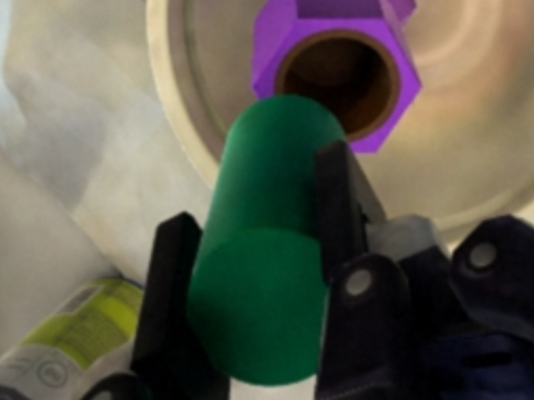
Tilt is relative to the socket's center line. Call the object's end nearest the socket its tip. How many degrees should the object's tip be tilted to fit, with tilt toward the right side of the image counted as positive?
-2°
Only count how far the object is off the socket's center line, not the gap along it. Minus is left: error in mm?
-14.6 mm
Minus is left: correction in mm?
14.6 mm
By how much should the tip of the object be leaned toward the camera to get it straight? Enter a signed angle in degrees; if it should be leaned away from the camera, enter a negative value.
7°
